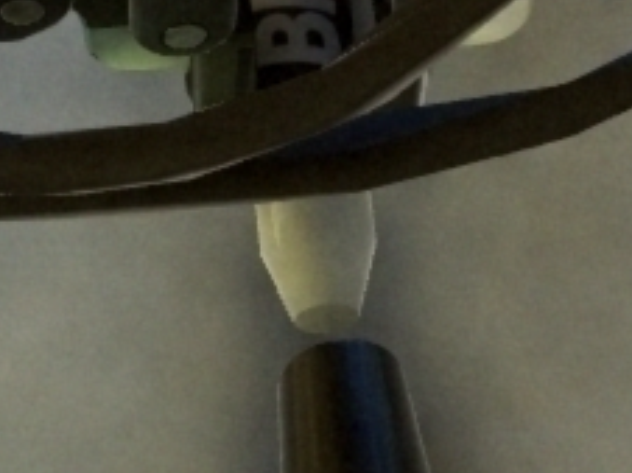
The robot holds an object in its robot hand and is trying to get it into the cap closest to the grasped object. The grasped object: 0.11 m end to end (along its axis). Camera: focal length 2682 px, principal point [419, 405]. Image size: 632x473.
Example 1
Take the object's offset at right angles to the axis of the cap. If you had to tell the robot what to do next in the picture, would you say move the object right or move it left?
I'd say move it right.
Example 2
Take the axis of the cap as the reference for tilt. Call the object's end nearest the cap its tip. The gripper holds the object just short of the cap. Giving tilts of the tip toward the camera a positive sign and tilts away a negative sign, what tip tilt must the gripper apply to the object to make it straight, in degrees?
+12°
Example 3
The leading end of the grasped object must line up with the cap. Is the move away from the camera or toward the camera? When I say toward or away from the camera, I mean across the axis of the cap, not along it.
Away
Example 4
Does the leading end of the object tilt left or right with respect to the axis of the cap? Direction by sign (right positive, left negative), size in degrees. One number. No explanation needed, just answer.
-1
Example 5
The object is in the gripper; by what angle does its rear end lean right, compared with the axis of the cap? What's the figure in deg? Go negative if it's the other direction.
1
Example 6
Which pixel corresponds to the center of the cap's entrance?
[340, 378]
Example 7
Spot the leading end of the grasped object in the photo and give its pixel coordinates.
[326, 319]
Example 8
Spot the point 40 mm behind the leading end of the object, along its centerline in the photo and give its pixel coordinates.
[295, 43]
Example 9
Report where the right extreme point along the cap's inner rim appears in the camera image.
[399, 369]
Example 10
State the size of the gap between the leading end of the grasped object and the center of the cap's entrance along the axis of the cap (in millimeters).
6 mm
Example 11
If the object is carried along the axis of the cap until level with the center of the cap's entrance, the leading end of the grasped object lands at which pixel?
[332, 358]
